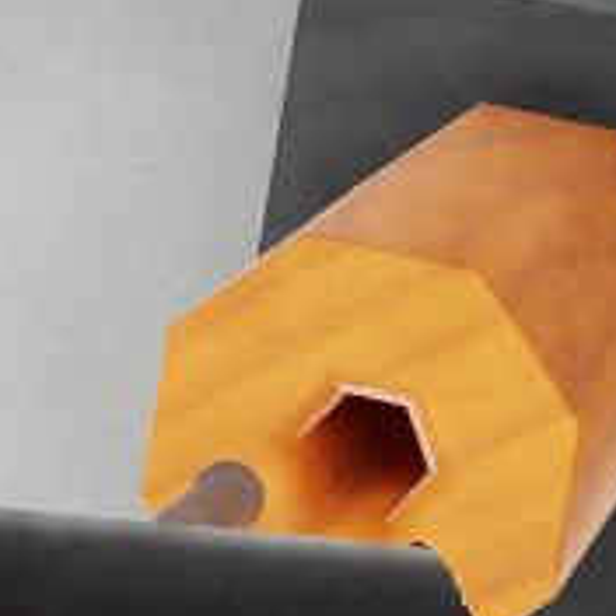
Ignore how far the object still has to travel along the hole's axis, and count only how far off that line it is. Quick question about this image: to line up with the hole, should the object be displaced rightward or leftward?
It should be displaced rightward.

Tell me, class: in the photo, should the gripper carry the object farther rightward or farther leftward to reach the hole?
It should carry it farther rightward.
